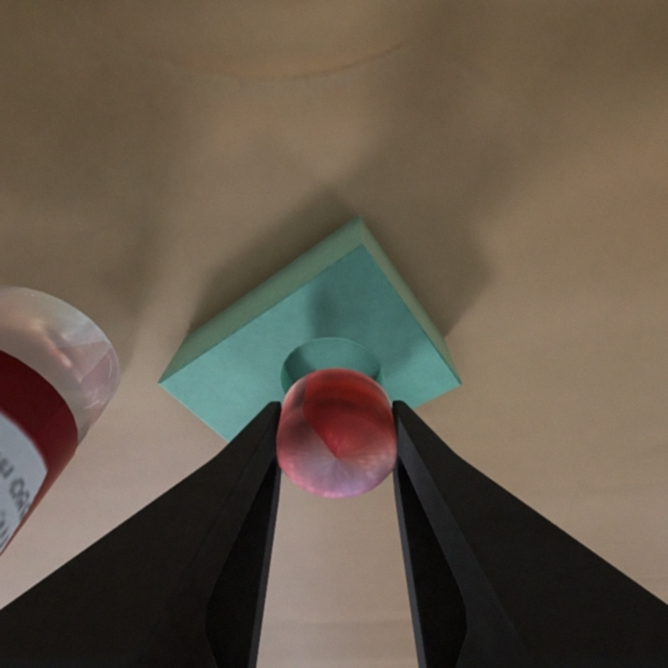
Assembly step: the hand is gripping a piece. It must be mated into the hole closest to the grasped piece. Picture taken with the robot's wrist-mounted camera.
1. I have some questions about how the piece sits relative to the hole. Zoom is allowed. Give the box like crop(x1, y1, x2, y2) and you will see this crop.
crop(240, 260, 470, 490)
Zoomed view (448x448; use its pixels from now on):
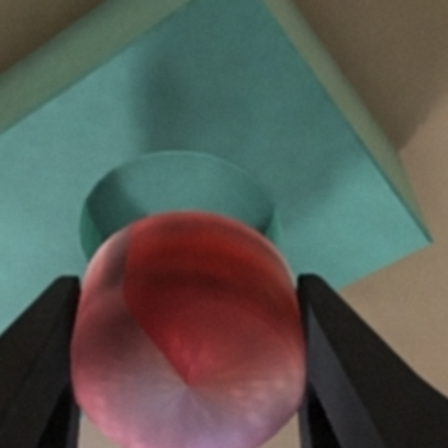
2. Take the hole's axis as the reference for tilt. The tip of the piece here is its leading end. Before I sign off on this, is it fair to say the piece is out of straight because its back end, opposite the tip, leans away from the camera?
No
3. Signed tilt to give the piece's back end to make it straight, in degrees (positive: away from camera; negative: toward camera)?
+4°
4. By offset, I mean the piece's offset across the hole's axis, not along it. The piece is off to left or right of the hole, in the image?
Right
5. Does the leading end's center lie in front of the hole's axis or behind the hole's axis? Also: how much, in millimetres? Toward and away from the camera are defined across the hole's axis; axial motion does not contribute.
0 mm
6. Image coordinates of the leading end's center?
[189, 302]
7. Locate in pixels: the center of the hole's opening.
[180, 236]
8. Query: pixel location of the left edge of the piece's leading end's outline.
[80, 300]
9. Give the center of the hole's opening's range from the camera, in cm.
13.3 cm
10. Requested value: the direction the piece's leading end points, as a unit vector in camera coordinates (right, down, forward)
[0.00, -0.47, 0.88]
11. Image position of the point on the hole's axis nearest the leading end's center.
[178, 303]
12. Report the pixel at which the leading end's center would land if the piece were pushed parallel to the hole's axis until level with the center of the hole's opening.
[190, 236]
